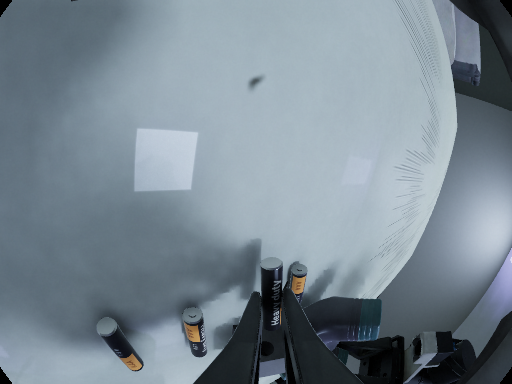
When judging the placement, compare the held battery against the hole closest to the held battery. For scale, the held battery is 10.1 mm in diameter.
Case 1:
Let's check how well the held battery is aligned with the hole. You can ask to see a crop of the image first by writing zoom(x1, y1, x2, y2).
zoom(220, 280, 320, 380)
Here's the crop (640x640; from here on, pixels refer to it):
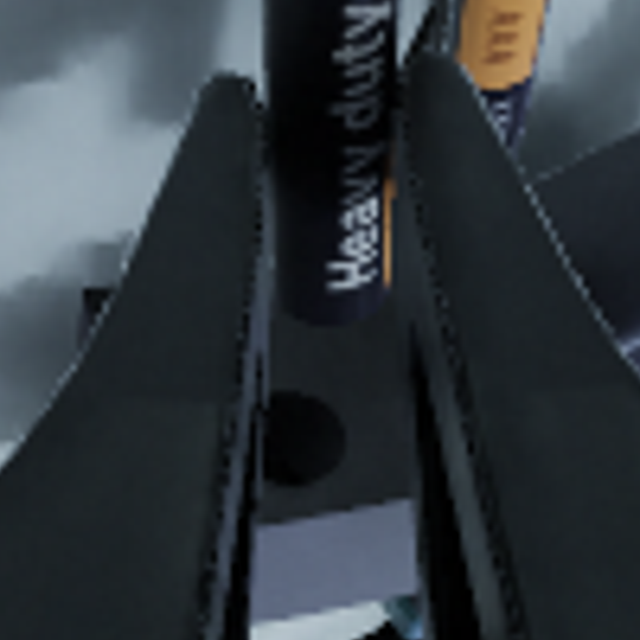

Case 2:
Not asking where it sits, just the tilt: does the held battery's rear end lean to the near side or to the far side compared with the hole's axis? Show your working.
If it were straight, the held battery would be seen about 34° from end-on
It's seen about 39° from end-on
Its rear end leans 39 - 34 = 5° to the far side, so its leading end points to the near side
Final answer: Far side

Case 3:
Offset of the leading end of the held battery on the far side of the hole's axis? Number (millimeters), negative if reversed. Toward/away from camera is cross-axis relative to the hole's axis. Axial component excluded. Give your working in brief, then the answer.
Leading end at [329, 294], hole at [290, 437]
Gap along the axis ≈ 19.4 mm
Pushed straight in, it lands at [293, 392]
Its miss has a component of 44.1 px to the far side
Scale that way ≈ 8.65 px/mm
Offset = 44.1 / 8.65 = 5.1 mm
Final answer: +5.1

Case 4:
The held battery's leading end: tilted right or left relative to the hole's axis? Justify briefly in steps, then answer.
Leading end at [329, 294]
30 mm back along its center line: [330, 43]
If it were straight, that would be at [401, 78]
The difference has a component of 79.2 px left
At about 13.64 px/mm, that's 79.2 / 13.64 = 5.8 mm
Its rear end leans asin(5.8 / 30) = 11° that way, so its leading end points right
Final answer: Right
